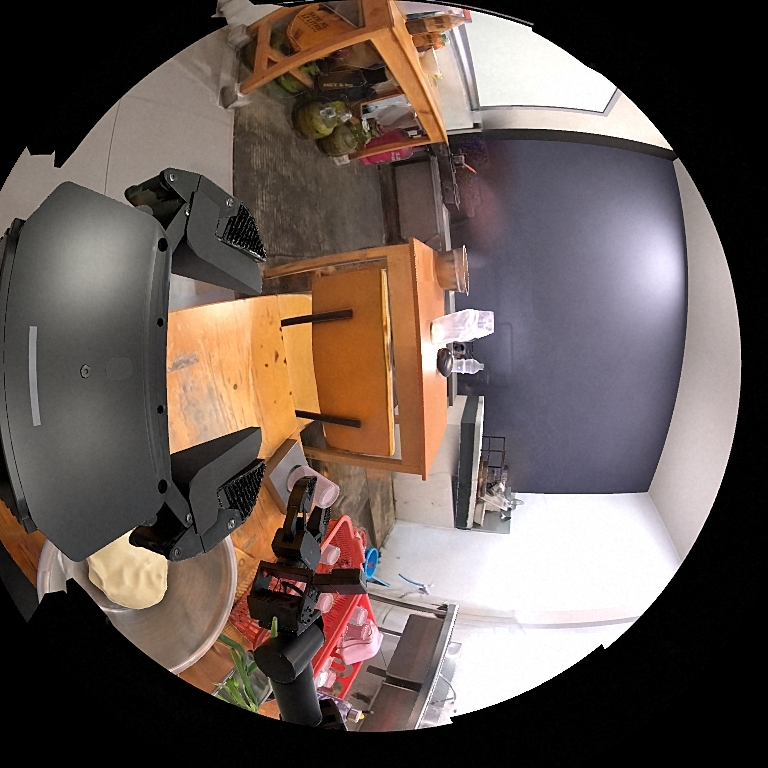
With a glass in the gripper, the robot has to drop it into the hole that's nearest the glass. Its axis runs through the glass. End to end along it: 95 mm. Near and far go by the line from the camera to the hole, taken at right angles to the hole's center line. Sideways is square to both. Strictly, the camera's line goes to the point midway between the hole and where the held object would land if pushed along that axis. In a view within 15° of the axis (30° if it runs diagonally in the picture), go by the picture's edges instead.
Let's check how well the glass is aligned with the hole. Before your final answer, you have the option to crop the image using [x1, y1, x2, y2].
[250, 420, 350, 520]
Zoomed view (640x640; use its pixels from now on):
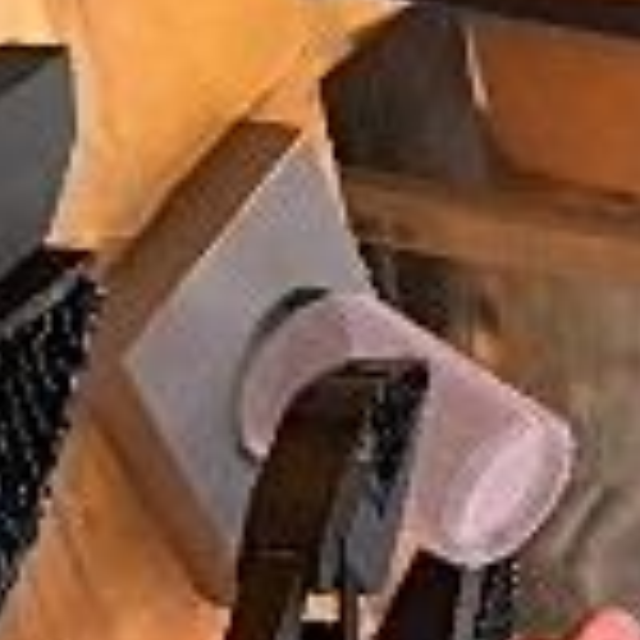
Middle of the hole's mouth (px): (291, 380)
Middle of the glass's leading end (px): (315, 375)
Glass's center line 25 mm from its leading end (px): (365, 406)
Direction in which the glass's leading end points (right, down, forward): [-0.80, -0.19, 0.56]
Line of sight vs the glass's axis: 47.3°
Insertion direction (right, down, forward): [-0.94, -0.03, 0.35]
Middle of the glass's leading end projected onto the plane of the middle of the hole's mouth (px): (285, 368)
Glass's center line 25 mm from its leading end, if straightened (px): (378, 390)
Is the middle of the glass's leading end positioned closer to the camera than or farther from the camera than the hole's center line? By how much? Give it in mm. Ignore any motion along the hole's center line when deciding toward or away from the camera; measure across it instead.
Hard to tell from this view: somewhere between 13.0 mm closer and 3.0 mm farther. I'd look again from closer, or from another side.
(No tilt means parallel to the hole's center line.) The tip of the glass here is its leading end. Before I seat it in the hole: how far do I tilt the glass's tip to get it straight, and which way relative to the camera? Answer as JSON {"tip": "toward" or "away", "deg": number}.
{"tip": "toward", "deg": 9.5}
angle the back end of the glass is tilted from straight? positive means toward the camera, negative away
+9.5°
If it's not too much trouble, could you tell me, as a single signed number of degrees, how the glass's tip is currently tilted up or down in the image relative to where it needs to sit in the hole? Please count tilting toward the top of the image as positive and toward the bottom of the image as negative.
+14.0°
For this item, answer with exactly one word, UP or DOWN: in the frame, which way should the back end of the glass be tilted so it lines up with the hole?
UP
